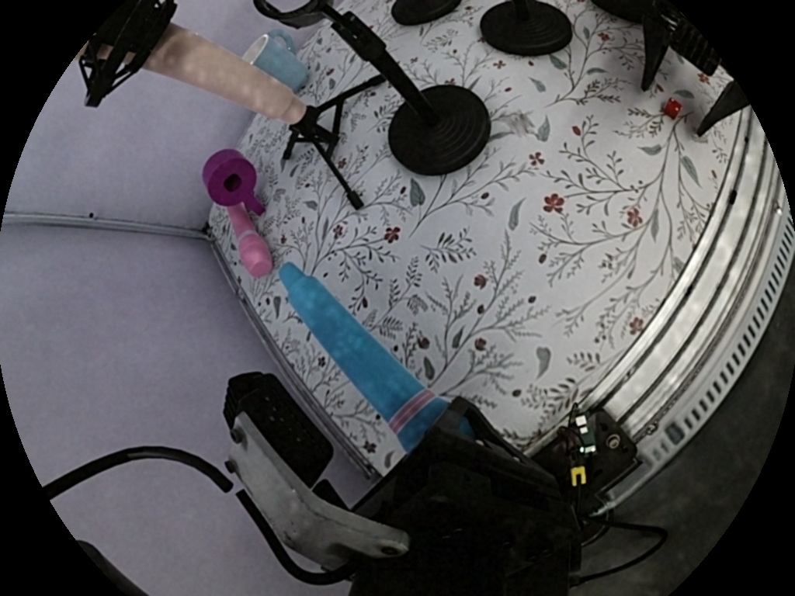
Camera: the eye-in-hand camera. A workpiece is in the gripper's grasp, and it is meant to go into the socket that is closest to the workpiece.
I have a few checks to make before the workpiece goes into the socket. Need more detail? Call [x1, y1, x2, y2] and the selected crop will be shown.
[150, 100, 390, 340]
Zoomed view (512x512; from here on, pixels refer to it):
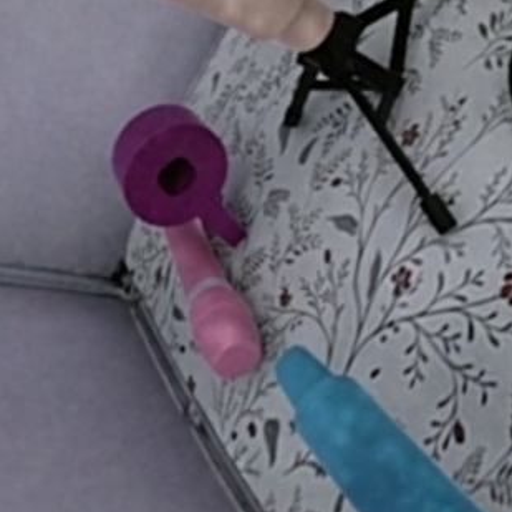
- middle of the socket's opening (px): (177, 177)
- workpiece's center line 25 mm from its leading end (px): (316, 392)
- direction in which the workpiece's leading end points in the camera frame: [-0.67, -0.58, 0.46]
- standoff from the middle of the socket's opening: 201.8 mm
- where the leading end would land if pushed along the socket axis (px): (164, 181)
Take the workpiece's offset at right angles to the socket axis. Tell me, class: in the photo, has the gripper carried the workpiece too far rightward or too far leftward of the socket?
It has carried it too far leftward.
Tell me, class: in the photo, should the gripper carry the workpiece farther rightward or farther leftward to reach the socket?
It should carry it farther rightward.
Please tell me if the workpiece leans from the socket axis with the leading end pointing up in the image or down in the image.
down
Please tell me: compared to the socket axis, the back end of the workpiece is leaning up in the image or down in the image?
up
